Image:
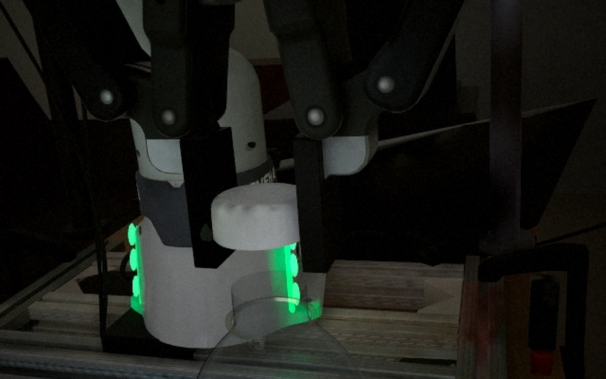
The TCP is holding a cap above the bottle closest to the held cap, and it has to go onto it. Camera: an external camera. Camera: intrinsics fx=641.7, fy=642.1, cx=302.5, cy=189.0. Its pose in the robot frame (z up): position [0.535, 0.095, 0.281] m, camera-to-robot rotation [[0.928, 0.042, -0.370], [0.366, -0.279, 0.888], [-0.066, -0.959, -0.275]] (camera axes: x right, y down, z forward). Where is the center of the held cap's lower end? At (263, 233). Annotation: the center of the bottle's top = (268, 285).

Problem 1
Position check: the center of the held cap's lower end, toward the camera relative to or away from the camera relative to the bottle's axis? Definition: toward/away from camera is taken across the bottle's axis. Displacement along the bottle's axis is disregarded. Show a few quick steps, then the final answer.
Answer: Lower end at (263, 233), bottle at (268, 285)
Gap along the axis ≈ 17.0 mm
Pushed straight on, it lands at (268, 287)
Its miss has a component of 2.6 px toward the camera
Scale that way ≈ 1.41 px/mm
Offset = 2.6 / 1.41 = 1.8 mm
Answer: toward
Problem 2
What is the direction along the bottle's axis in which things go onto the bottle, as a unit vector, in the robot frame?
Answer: [0.00, 0.00, -1.00]
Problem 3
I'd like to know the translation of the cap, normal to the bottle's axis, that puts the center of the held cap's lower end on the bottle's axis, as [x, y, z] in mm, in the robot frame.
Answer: [-0.6, 1.8, 0.0]
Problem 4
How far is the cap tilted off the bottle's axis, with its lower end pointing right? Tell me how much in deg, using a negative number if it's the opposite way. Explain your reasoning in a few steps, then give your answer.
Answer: Lower end at (263, 233)
10 mm back along its center line: (260, 199)
If it were straight, that would be at (260, 199)
The difference has a component of 0.1 px left
At about 3.55 px/mm, that's 0.1 / 3.55 = 0.0 mm
Its top leans asin(0.0 / 10) = 0° that way
Answer: 0
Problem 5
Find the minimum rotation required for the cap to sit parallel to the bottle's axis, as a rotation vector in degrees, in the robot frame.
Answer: [0, 1, 0]
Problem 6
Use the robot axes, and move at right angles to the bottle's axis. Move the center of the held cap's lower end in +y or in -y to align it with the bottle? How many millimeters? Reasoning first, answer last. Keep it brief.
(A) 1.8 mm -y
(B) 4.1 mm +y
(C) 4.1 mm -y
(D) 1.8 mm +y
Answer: Move right ≈ 0.2 mm, along [0.89, 0.45, 0.00]
Move away from the camera ≈ 1.9 mm, along [-0.45, 0.89, 0.00]
y: 0.2 × 0.45 + 1.9 × 0.89 = 1.8 mm
Answer: D
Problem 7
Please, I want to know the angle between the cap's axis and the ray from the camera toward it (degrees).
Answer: 71 deg
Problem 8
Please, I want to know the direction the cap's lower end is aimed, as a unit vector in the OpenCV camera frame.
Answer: [0.07, 0.96, 0.26]
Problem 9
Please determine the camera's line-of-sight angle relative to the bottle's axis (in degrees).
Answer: 66 deg
